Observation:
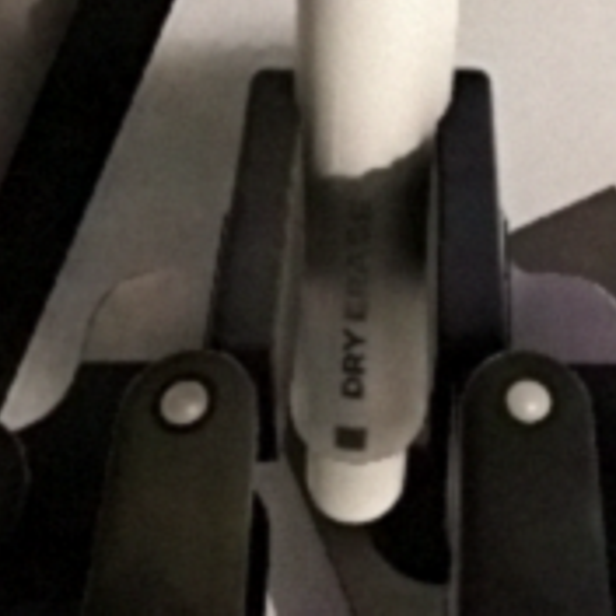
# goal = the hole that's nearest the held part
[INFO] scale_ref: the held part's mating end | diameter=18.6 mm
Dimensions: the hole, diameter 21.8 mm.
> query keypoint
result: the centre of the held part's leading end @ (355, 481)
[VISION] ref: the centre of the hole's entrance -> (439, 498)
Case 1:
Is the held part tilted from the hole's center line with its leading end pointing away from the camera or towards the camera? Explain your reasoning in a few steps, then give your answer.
Leading end at (355, 481)
50 mm back along its center line: (368, 186)
If it were straight, that would be at (362, 243)
The difference has a component of 62.1 px away from the camera
At about 6.99 px/mm, that's 62.1 / 6.99 = 8.9 mm
Its rear end leans asin(8.9 / 50) = 10° that way, so its leading end points towards the camera
Answer: towards
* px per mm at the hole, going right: 7.2
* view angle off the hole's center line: 28 degrees
